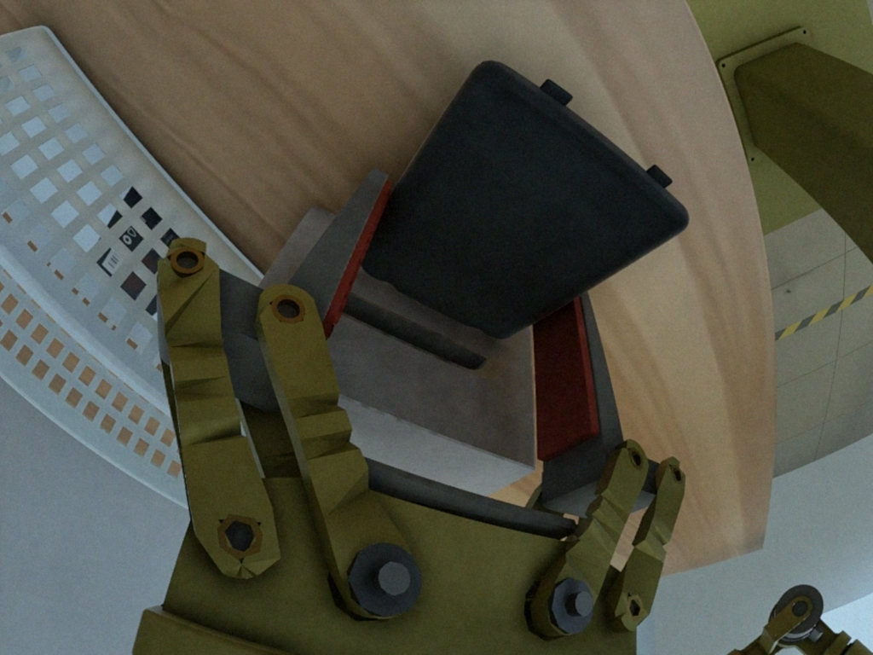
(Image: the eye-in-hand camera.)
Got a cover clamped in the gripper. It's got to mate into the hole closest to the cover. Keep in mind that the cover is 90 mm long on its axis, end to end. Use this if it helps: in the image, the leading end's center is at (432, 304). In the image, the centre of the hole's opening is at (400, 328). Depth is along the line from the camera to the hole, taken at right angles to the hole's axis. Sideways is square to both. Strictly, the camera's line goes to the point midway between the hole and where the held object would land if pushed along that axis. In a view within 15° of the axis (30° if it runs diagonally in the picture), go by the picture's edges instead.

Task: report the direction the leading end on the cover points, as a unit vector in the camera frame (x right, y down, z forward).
[-0.45, 0.36, 0.82]
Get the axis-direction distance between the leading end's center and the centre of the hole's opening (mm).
2 mm
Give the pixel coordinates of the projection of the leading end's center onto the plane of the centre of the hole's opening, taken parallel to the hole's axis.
(430, 307)
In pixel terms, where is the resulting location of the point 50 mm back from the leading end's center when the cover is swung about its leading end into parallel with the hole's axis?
(512, 200)
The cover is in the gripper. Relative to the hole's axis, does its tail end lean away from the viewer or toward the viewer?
toward
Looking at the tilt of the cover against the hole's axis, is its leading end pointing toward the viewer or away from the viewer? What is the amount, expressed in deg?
away, 14 deg
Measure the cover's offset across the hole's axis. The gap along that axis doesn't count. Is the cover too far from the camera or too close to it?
Too far from the camera, by 18 mm.
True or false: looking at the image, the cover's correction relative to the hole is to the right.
False
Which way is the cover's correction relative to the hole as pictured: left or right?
Left
